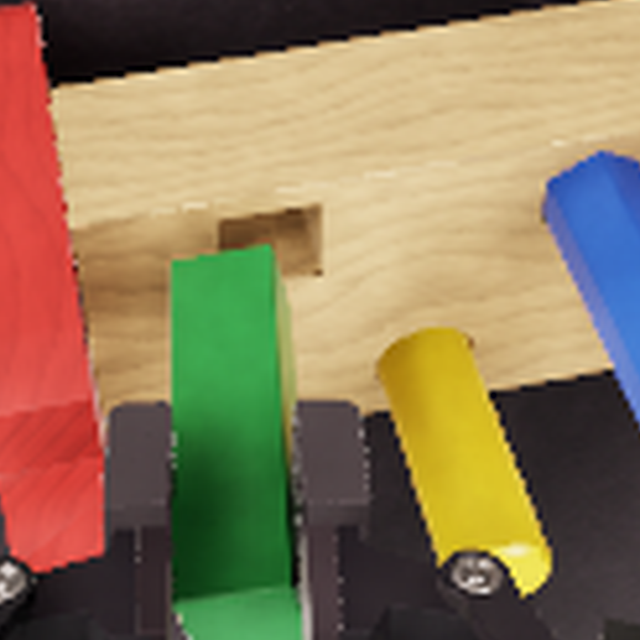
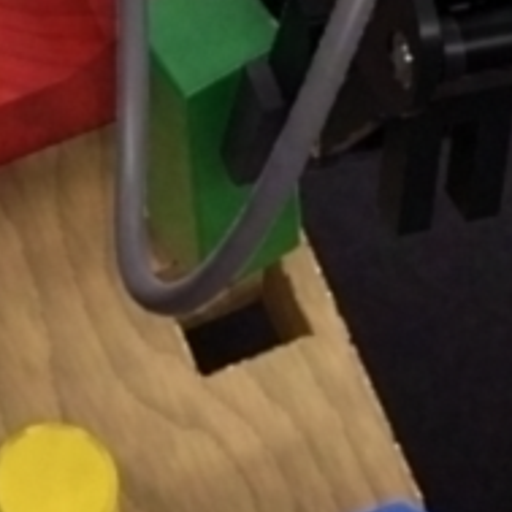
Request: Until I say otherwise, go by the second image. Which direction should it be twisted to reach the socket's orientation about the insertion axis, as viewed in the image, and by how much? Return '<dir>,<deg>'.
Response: clockwise,10
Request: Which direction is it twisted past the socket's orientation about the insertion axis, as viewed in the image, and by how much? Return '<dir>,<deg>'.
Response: counterclockwise,10
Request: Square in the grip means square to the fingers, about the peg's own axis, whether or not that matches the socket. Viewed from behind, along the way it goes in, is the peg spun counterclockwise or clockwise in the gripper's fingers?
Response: counterclockwise
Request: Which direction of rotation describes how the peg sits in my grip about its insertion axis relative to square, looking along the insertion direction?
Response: Counterclockwise
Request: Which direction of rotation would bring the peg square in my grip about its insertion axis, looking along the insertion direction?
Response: Clockwise
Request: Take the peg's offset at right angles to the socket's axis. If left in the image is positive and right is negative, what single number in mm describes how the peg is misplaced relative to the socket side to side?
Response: +1.3 mm
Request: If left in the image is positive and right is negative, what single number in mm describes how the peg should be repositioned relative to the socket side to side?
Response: -1.3 mm
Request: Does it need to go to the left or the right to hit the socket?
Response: right
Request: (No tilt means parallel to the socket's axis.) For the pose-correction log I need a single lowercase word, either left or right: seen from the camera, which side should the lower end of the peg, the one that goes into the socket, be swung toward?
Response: left
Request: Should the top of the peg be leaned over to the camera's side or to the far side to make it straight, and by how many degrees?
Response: To the camera's side, 8 degrees.
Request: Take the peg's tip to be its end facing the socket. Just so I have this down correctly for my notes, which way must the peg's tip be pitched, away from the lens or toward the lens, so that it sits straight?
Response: Away
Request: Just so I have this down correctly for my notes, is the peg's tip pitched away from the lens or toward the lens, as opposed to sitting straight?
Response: Toward
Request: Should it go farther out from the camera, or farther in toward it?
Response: Farther in toward the camera, 7.3 mm.
